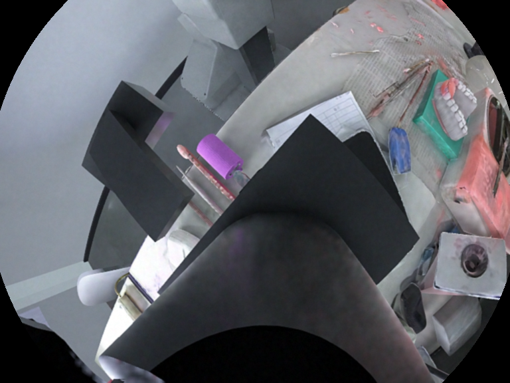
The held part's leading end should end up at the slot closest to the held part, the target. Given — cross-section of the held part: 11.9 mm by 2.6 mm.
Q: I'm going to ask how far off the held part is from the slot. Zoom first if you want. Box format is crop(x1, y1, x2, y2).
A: crop(190, 90, 290, 190)
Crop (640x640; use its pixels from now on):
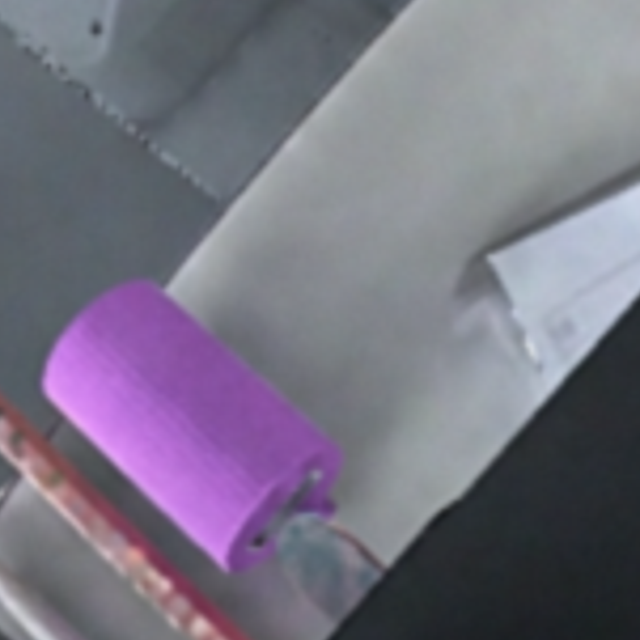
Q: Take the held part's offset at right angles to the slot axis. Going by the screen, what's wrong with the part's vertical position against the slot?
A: It's low
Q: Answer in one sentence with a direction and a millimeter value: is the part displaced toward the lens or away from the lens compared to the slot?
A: It is displaced 5 mm toward the lens.
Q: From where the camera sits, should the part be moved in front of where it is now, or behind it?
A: behind
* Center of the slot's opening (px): [285, 511]
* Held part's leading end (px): [282, 523]
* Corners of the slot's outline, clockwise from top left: [310, 472], [321, 475], [260, 548], [248, 547]
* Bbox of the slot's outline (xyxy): [248, 472, 321, 548]
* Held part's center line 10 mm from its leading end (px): [331, 569]
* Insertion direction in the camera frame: [-0.72, -0.68, 0.13]
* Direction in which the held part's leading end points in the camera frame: [-0.72, -0.68, 0.14]
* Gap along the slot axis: 2 mm
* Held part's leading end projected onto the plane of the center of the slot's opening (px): [270, 512]
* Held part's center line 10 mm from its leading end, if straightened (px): [331, 569]
